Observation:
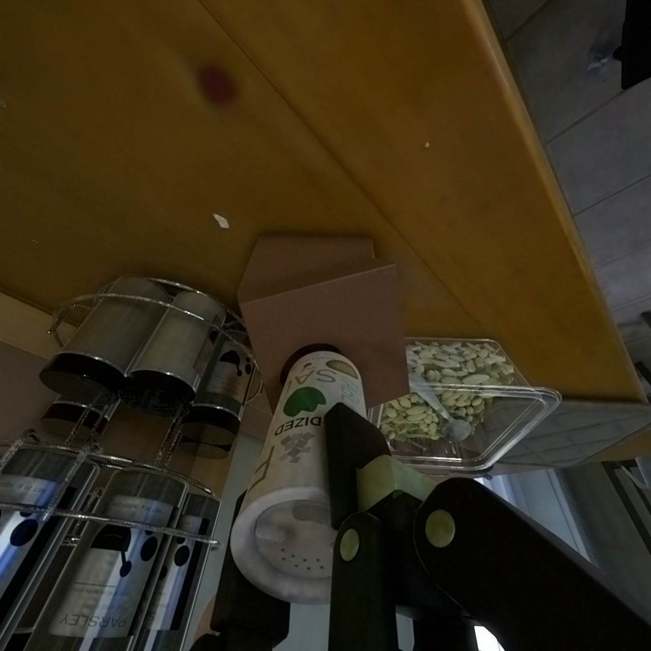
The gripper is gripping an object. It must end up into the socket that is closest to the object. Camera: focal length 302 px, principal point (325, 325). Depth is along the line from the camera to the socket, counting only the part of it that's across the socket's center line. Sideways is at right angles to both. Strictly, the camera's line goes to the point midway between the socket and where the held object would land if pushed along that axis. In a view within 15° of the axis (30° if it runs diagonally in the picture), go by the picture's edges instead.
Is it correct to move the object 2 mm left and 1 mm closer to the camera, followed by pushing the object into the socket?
Not yet. Tilt the object's tail end 17° right and 10° farther from the camera, pivoting on its leading end. Then make that move, and guide it straight in.
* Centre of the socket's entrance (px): (316, 377)
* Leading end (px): (324, 384)
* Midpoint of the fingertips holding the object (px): (310, 461)
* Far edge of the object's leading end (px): (339, 413)
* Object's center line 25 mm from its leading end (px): (321, 409)
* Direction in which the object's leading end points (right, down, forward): [0.04, -0.29, 0.96]
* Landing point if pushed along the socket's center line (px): (320, 377)
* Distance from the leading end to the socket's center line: 2 mm
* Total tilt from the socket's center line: 19°
